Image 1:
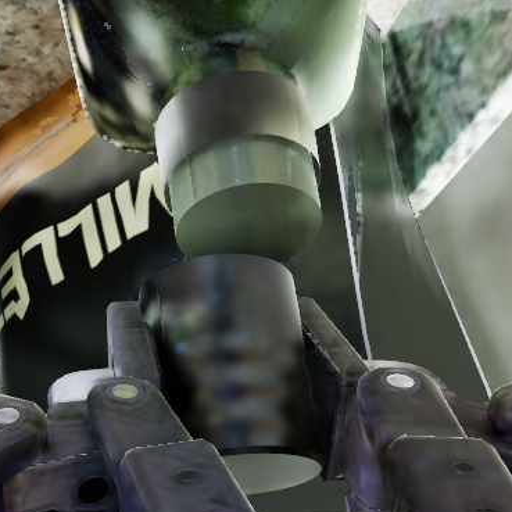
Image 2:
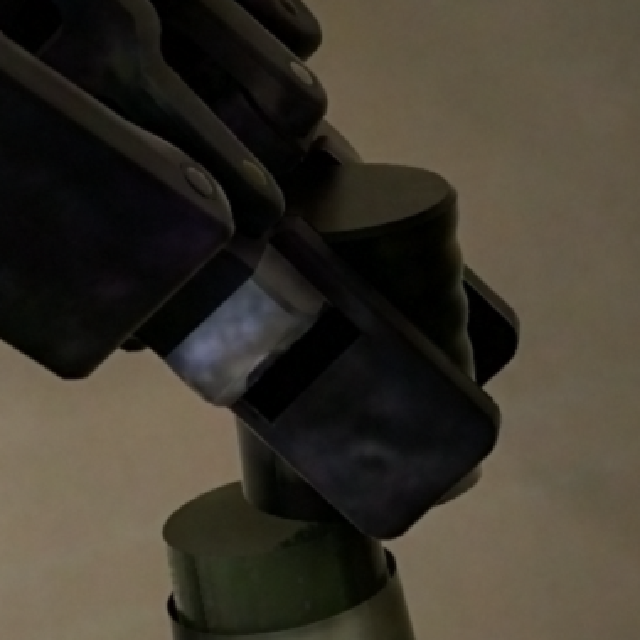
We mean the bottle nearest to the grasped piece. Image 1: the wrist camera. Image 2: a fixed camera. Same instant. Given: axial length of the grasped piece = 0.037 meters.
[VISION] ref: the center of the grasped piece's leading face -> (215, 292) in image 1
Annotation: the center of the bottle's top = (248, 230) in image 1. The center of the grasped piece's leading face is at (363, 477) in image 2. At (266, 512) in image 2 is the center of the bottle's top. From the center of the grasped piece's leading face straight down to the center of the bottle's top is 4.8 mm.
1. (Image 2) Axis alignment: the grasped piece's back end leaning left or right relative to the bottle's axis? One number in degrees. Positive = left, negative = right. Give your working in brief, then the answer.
Leading end at (363, 477)
30 mm back along its center line: (339, 254)
If it were straight, that would be at (318, 258)
The difference has a component of 21.9 px right
At about 8.01 px/mm, that's 21.9 / 8.01 = 2.7 mm
Its back end leans asin(2.7 / 30) = 5° that way, so its leading end points left
Answer: -5

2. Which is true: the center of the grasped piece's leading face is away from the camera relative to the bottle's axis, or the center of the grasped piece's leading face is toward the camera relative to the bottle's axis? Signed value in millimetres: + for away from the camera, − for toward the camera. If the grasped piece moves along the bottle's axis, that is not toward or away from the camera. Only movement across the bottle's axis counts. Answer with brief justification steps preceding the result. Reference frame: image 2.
Image 2: leading end at (363, 477), bottle at (266, 512)
Image 1: leading end at (215, 292), bottle at (248, 230)
Let g be the gap along the axis, d the offset away from image 2's camera, and s the offset to the right in image 2
s ≈ 13.1 mm
In image 2 it looks 1.7 mm out along the axis: 0.93 g + 0.36 d = 1.7
In image 1 it looks -8.4 mm across the axis (right is positive): 1.0 d - 0.07 s = -8.4
Solving: g = 4.7 mm, d = -7.5 mm
Answer: -7.5

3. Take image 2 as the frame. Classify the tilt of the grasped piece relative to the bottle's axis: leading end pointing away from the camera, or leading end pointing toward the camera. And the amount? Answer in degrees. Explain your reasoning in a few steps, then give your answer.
If it were straight, the grasped piece would be seen about 69° from end-on
It's seen about 69° from end-on
Its back end leans 69 - 69 = 0°
Answer: 0°
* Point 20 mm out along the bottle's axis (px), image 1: (262, 320)
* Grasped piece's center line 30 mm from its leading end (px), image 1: (233, 437)
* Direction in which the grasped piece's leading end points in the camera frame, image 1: [-0.04, -0.88, 0.47]
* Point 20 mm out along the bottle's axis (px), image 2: (235, 369)
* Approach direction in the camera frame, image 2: [0.20, 0.92, 0.33]
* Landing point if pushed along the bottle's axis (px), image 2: (370, 512)
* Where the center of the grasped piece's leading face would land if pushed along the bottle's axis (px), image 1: (212, 272)

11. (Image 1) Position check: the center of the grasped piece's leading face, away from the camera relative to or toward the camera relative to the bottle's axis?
Away
